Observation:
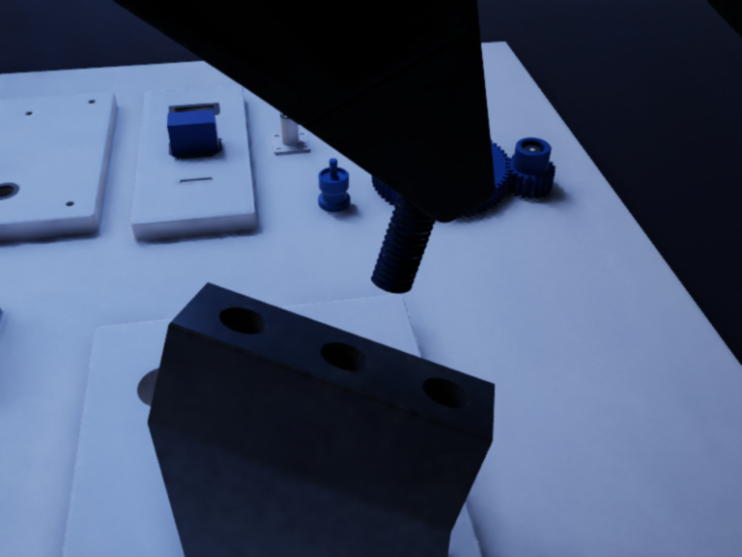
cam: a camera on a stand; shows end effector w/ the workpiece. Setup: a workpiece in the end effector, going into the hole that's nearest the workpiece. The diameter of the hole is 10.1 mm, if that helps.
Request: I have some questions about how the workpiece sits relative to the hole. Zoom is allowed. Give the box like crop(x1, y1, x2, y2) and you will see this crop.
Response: crop(220, 150, 500, 430)
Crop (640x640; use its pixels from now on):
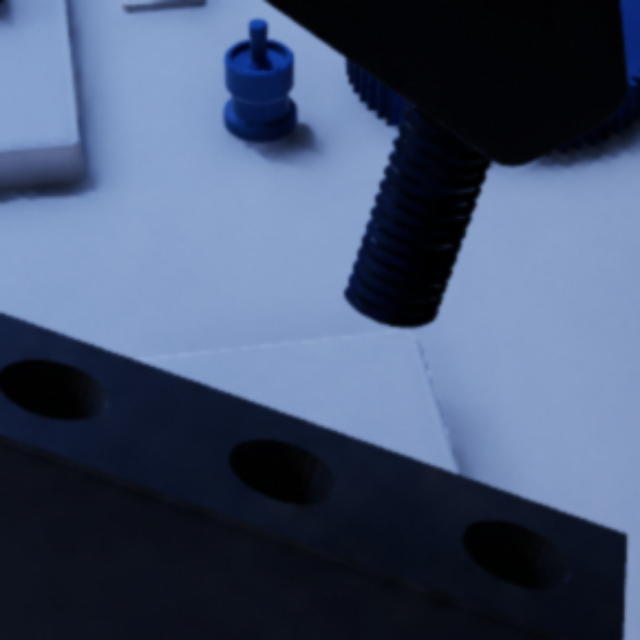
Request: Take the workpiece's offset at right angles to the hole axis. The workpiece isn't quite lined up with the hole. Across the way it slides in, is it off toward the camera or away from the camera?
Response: toward
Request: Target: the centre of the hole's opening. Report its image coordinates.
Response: (283, 471)
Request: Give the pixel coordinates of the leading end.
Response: (390, 304)
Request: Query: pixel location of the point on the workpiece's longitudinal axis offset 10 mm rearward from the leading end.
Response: (425, 200)
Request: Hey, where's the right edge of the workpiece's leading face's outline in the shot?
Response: (436, 319)
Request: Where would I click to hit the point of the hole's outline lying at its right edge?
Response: (337, 489)
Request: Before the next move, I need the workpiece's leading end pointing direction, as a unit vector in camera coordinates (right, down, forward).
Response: [-0.28, 0.85, 0.45]
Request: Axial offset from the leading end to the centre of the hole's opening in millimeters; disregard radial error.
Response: 19.4 mm
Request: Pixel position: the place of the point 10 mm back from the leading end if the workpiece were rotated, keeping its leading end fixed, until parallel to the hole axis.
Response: (427, 199)
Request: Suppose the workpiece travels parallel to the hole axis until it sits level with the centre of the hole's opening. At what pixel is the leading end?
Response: (324, 492)
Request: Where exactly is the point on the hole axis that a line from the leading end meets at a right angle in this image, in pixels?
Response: (346, 283)
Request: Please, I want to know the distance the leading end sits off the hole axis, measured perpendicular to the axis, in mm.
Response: 4.3
